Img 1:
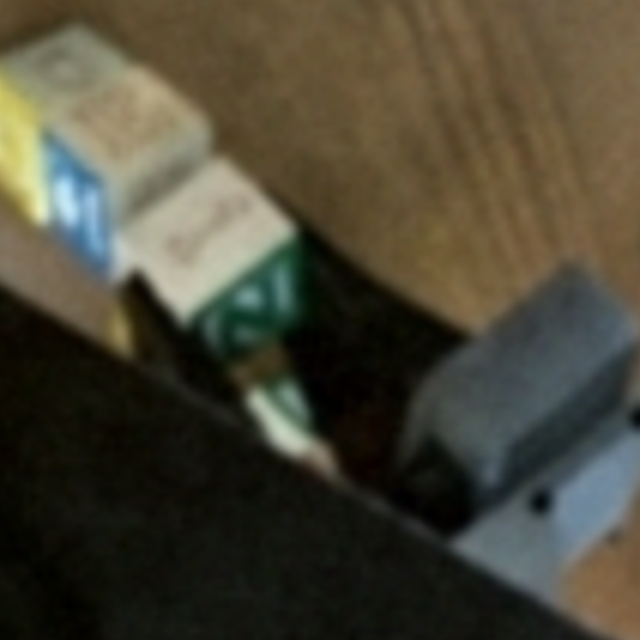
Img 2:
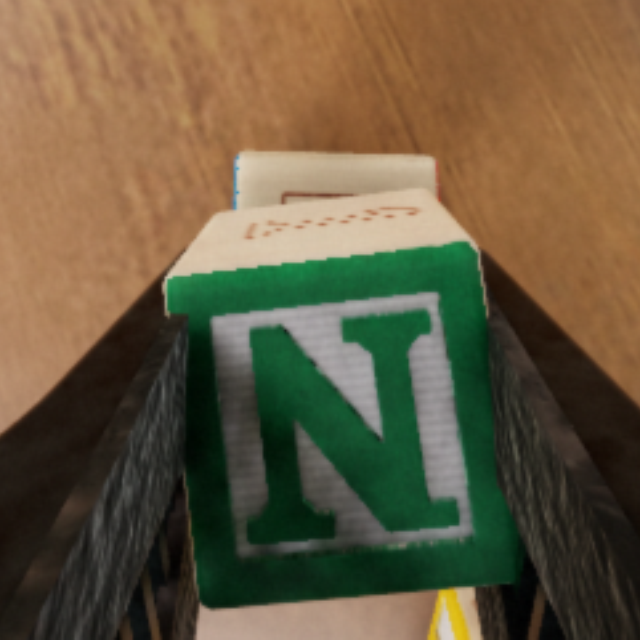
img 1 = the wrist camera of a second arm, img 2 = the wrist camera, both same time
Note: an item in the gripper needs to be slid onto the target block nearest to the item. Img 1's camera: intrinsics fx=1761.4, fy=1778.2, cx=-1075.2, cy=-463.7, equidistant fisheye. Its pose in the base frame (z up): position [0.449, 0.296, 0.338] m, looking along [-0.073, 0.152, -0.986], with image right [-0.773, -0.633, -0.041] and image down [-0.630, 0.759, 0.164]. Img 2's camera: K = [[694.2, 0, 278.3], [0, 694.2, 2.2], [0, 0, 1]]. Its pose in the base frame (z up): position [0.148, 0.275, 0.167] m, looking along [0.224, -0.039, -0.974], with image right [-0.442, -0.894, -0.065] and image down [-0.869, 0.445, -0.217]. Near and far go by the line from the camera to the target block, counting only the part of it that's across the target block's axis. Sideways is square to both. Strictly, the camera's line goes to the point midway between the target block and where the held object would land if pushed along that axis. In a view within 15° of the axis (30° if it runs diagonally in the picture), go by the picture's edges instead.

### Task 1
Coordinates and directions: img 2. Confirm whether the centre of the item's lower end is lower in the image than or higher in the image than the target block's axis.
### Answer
lower
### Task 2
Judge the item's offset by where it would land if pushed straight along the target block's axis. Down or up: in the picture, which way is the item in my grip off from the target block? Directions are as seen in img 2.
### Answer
down
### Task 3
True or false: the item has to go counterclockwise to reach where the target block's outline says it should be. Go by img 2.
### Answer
False.
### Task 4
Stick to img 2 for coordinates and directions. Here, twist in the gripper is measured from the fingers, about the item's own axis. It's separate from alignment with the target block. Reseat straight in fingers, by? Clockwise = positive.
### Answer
+7°
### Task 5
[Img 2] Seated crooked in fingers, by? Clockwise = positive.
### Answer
-7°
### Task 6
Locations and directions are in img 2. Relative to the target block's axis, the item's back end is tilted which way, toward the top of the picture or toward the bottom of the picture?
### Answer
down
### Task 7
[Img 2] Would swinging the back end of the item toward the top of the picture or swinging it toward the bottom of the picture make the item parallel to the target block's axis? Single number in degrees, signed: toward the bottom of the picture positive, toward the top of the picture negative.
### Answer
-7
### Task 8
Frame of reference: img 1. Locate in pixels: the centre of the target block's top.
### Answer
(162, 204)
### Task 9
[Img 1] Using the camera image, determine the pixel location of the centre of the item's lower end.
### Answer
(175, 234)
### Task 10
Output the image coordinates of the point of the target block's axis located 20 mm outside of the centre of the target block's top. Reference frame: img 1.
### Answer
(211, 249)
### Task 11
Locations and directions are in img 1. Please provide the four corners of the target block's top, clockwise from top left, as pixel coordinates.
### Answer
(101, 184), (212, 118), (219, 223), (111, 288)
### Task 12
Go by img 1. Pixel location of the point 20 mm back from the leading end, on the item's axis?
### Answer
(223, 288)
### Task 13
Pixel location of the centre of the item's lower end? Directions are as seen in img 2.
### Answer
(335, 312)
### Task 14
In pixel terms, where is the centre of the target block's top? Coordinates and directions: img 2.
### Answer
(334, 261)
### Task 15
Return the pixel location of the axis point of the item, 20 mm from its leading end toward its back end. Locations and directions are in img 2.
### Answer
(337, 377)
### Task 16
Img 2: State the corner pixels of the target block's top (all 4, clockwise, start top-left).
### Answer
(233, 151), (439, 156), (445, 382), (225, 372)
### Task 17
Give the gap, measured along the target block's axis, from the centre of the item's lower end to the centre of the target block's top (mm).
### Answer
4.6
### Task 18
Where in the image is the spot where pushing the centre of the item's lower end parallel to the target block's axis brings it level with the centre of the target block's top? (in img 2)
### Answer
(334, 305)
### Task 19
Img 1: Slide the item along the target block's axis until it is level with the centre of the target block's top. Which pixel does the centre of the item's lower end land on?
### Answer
(164, 224)
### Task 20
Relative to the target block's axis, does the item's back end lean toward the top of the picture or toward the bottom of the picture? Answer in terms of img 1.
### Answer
down
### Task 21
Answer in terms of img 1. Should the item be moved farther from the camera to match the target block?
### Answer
No
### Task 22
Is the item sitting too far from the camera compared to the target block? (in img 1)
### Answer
Yes
